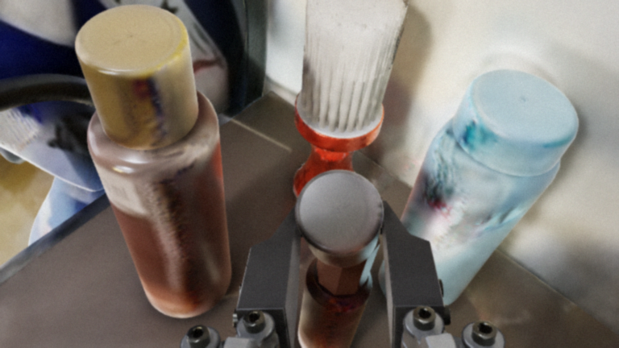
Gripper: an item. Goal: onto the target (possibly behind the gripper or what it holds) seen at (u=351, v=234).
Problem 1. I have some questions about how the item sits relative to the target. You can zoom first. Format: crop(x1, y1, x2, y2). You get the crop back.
crop(220, 110, 420, 310)
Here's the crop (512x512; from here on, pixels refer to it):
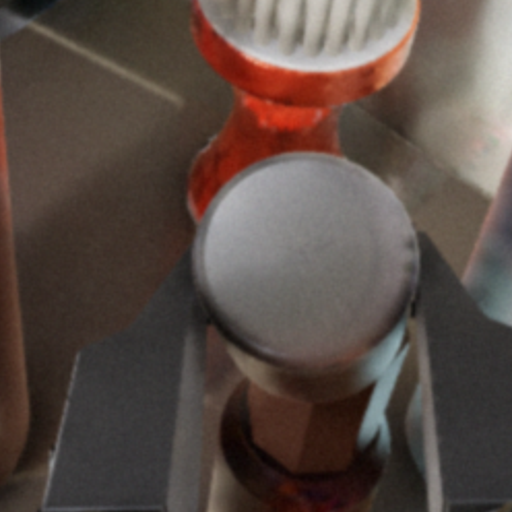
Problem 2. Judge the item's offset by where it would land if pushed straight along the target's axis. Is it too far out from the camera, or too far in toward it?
Too far in toward the camera, 3.4 mm.
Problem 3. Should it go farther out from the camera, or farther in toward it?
Farther out from the camera, 3.4 mm.
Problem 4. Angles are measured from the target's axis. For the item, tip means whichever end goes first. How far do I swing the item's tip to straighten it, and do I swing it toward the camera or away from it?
22°, toward the camera
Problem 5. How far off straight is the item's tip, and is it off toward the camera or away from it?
22°, away from the camera
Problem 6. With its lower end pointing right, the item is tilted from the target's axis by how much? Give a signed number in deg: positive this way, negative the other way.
4
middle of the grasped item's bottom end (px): (311, 310)
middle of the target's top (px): (337, 318)
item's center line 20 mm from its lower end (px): (306, 282)
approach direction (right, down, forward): [-0.07, 0.62, 0.78]
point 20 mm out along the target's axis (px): (356, 248)
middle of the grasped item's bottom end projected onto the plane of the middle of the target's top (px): (307, 329)
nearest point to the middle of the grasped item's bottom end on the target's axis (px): (342, 299)
